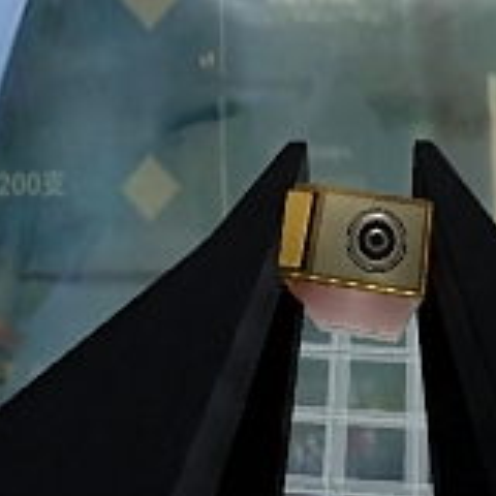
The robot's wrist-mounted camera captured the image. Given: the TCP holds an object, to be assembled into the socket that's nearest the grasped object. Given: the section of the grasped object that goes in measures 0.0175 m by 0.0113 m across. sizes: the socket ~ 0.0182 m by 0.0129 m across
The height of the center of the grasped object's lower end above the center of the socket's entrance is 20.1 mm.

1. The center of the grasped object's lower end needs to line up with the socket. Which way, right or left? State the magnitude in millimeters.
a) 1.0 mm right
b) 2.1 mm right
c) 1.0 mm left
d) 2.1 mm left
b
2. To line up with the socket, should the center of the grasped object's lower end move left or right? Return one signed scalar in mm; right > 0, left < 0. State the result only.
2.1
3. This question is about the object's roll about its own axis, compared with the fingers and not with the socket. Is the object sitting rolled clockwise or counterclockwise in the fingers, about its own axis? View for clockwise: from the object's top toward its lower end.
clockwise
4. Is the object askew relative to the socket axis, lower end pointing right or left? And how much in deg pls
left, 4 degrees
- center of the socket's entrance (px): (376, 318)
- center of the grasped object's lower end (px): (361, 308)
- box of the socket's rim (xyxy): [337, 288, 413, 349]
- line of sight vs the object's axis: 5 degrees
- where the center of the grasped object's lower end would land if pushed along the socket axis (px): (367, 317)
